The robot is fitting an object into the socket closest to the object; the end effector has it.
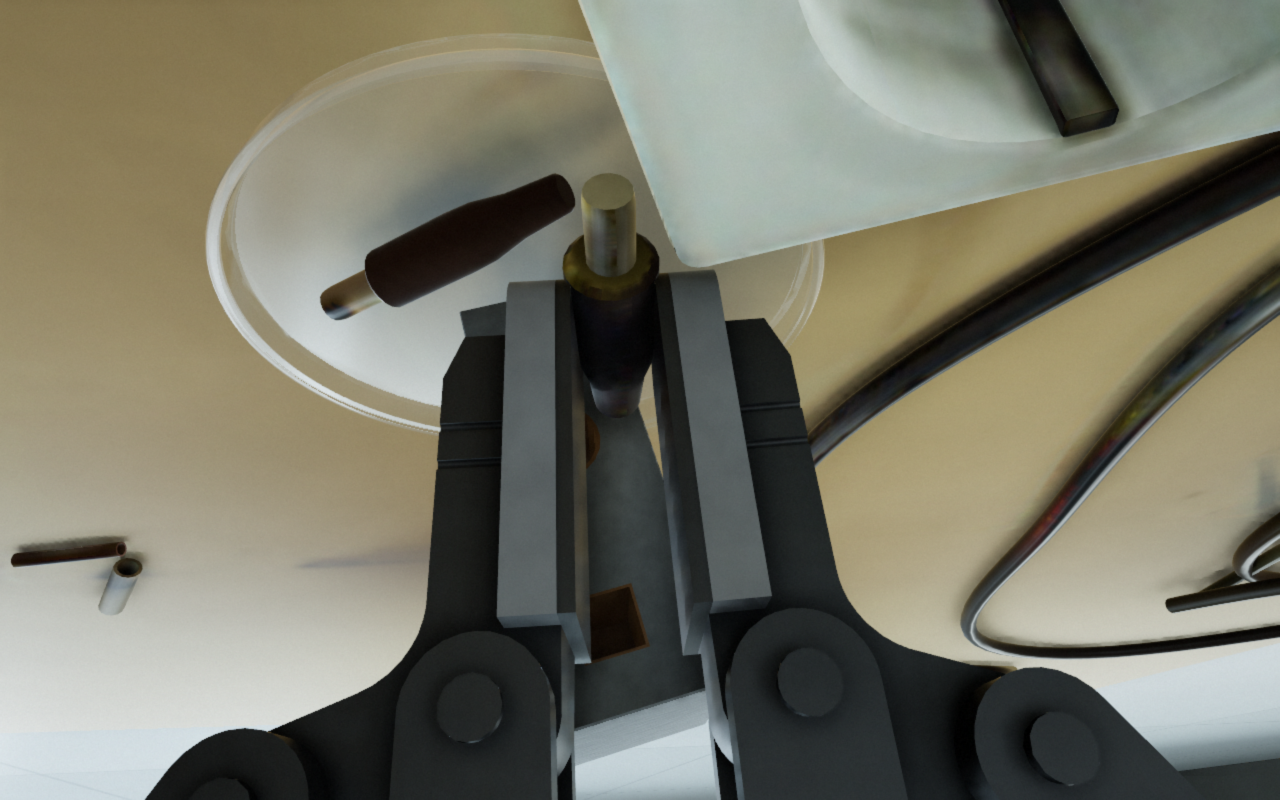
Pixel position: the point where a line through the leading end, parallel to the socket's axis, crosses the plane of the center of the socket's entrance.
(617, 430)
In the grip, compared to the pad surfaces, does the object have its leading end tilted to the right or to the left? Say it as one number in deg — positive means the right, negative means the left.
-1
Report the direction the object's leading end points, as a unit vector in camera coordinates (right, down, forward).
[0.00, 0.53, 0.85]
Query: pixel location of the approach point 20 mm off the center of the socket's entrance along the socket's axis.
(547, 367)
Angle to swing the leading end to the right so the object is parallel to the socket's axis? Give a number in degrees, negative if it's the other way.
-1
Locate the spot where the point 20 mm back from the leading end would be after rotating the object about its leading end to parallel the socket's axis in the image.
(616, 313)
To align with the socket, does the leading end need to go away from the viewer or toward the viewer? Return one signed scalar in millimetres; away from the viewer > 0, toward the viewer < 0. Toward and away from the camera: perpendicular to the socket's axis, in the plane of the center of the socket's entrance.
-1.1
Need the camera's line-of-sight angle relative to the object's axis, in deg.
32
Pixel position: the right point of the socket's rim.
(596, 438)
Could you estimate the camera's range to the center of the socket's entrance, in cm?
11.5 cm
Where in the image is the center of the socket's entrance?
(558, 441)
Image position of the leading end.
(617, 400)
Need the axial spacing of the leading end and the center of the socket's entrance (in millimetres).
8.7
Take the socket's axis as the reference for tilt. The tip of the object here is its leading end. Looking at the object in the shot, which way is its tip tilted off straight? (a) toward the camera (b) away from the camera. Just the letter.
a
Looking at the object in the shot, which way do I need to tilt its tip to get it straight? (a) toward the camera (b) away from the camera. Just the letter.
b
